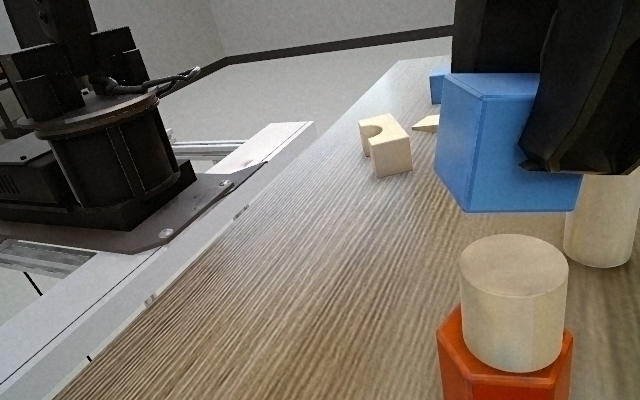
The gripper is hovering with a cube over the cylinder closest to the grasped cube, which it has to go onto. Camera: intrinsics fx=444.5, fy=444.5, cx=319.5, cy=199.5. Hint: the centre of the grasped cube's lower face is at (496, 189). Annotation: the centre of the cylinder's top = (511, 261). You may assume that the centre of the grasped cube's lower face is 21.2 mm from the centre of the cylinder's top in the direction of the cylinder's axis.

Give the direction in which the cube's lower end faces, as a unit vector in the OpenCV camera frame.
[0.00, 0.90, 0.43]
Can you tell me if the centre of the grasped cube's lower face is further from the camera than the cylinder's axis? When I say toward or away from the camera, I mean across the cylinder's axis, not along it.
Yes
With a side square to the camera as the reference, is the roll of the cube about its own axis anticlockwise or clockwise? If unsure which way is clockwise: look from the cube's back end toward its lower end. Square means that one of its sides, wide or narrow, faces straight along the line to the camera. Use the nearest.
Anticlockwise
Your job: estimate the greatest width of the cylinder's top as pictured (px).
111 px
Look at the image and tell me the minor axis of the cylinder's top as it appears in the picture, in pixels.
63 px
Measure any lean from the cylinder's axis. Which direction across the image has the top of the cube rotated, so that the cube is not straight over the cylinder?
Right
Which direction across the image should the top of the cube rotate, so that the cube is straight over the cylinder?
Left
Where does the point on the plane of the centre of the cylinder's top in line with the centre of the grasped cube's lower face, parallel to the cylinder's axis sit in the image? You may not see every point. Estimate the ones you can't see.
(497, 251)
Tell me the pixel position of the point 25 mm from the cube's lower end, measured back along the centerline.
(513, 98)
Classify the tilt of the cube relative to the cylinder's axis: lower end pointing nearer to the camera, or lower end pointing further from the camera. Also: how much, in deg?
Nearer, 7°
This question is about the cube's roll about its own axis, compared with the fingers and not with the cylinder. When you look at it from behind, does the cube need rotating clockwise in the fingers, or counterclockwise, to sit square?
counterclockwise
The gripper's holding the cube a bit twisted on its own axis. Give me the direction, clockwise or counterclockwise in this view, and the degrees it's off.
Clockwise, 9°
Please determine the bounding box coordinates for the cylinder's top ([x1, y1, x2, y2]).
[458, 232, 569, 296]
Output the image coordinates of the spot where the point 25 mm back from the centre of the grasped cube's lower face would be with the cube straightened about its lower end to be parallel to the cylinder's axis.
(493, 101)
